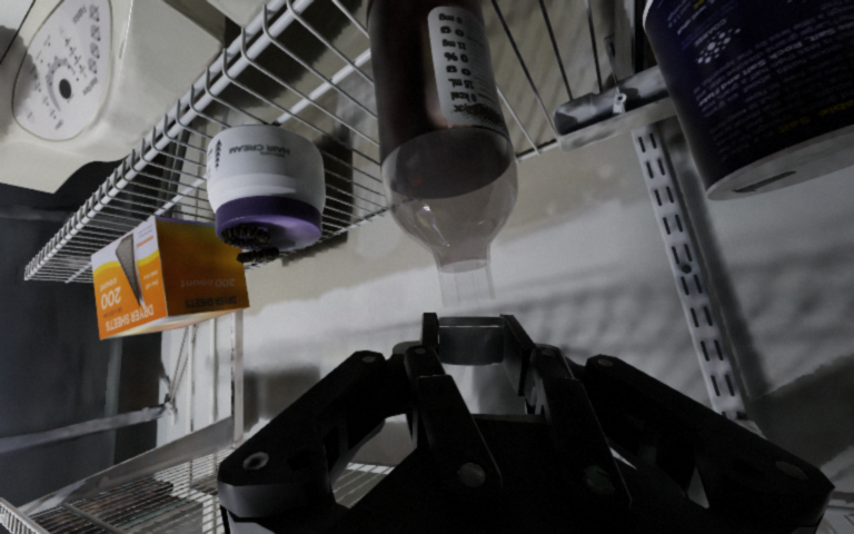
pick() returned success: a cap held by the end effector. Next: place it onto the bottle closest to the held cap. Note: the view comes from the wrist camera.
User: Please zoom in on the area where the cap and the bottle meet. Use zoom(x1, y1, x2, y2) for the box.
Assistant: zoom(420, 260, 540, 380)
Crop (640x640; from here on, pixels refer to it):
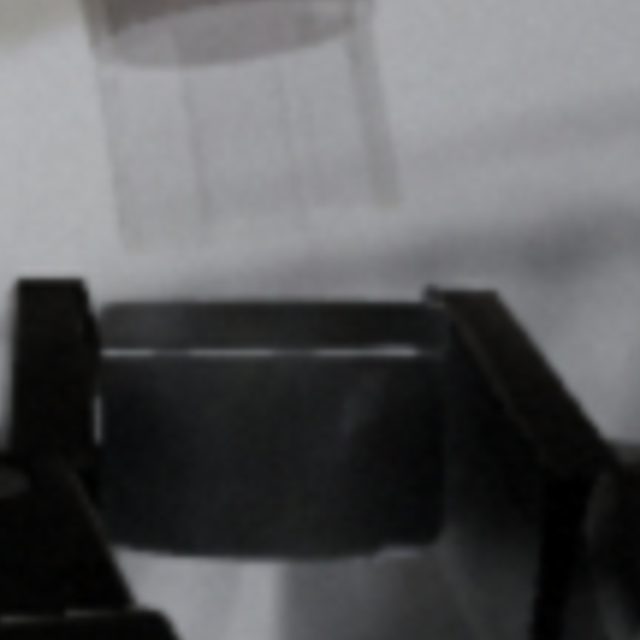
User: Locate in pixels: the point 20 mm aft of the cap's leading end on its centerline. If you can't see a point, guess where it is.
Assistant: [274, 537]
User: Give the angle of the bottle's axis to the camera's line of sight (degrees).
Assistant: 85 deg
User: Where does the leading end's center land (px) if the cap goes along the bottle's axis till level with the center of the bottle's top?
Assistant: [258, 231]
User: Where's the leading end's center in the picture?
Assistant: [269, 305]
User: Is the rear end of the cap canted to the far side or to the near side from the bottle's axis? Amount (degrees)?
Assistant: 0 deg
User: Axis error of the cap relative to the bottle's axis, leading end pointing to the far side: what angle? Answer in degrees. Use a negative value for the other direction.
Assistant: 0
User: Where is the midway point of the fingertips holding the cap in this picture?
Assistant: [249, 371]
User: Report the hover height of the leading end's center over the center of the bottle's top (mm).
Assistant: 6.7 mm
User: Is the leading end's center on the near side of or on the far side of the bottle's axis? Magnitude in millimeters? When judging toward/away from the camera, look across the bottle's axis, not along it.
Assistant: Unclear from this view: somewhere between 12.0 mm to the near side and 12.0 mm to the far side. I'd look again from closer, or from another side.
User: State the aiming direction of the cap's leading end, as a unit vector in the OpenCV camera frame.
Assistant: [0.01, -0.98, 0.19]
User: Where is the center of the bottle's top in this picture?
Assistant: [260, 230]
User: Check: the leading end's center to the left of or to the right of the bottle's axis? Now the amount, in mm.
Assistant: Left, 0.2 mm
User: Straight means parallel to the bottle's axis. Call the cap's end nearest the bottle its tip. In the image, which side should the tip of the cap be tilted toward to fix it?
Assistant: Left
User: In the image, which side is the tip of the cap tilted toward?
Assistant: Right
